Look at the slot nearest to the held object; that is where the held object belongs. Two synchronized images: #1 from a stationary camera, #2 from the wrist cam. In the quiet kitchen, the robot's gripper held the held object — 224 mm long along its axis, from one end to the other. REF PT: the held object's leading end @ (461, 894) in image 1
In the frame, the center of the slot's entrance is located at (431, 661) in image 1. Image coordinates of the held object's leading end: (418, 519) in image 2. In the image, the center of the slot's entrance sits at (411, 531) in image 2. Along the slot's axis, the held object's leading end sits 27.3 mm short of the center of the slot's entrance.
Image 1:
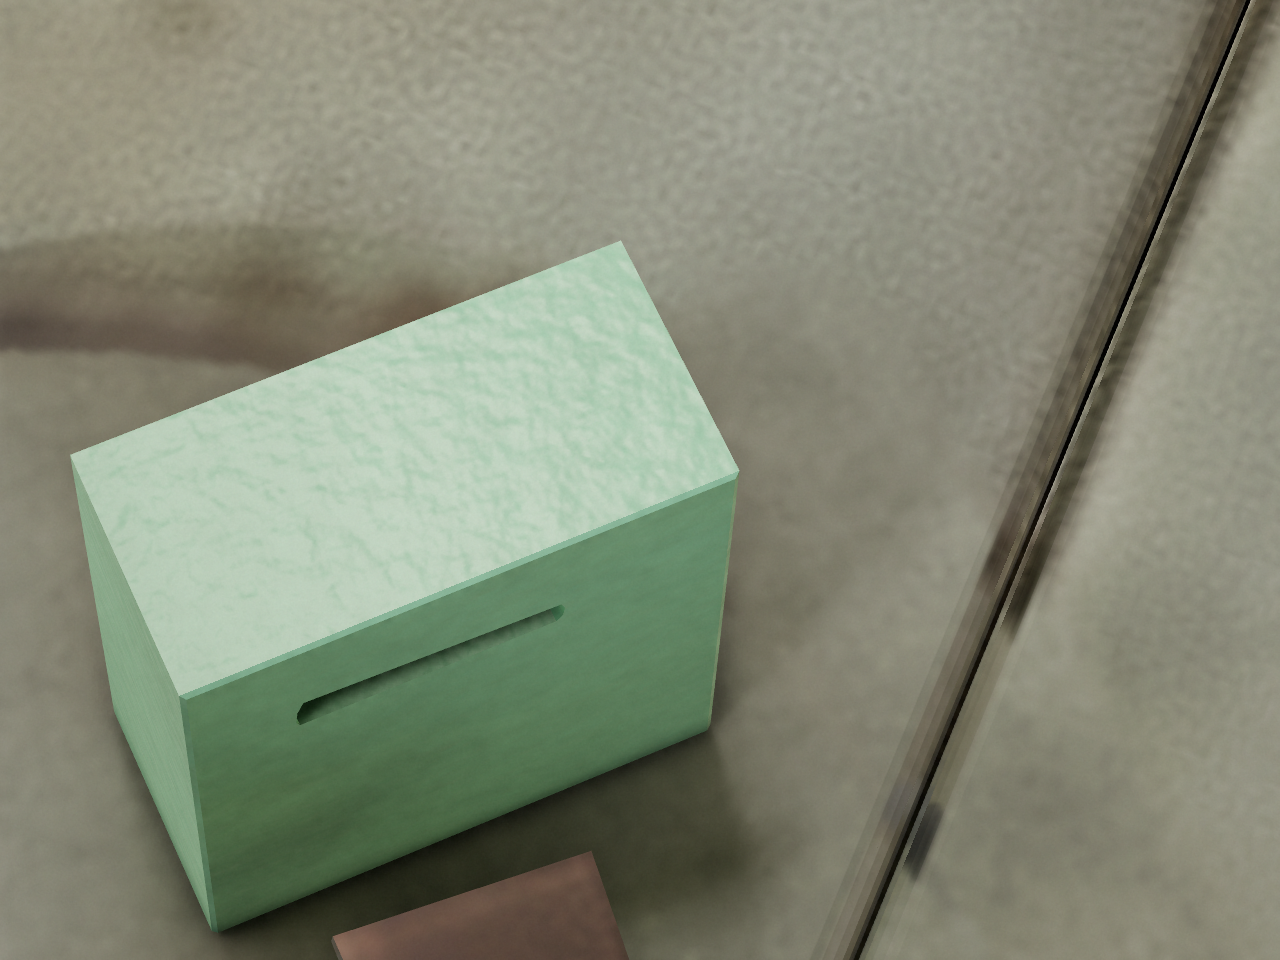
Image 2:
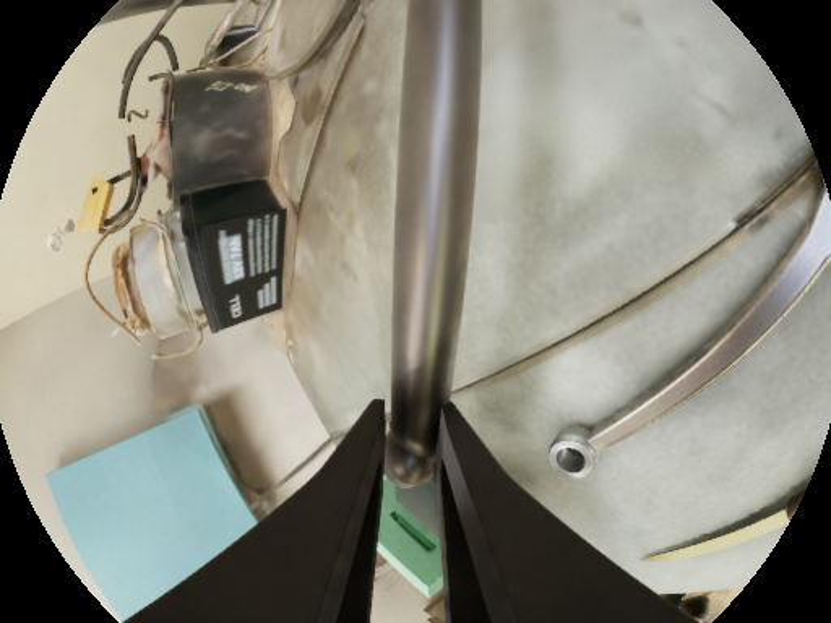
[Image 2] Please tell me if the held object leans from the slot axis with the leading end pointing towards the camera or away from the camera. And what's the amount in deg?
away, 1°

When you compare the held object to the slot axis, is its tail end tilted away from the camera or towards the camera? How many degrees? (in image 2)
towards, 1°

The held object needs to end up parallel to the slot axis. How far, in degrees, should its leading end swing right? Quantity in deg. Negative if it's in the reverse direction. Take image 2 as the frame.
+5

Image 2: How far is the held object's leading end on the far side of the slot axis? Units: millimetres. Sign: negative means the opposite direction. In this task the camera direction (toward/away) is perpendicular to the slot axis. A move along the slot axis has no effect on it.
-6.7

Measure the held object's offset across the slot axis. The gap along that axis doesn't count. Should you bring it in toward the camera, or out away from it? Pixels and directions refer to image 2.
Out away from it
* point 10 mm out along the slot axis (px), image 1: (466, 735)
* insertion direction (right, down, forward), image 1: [-0.42, -0.83, 0.38]
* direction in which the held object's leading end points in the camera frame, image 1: [-0.35, -0.87, 0.34]
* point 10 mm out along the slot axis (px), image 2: (409, 524)
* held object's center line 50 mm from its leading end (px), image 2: (424, 455)
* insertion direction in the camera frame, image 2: [0.07, 0.92, 0.39]
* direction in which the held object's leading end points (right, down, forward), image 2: [-0.03, 0.91, 0.41]
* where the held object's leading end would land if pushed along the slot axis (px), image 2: (421, 540)
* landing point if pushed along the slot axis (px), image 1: (364, 688)
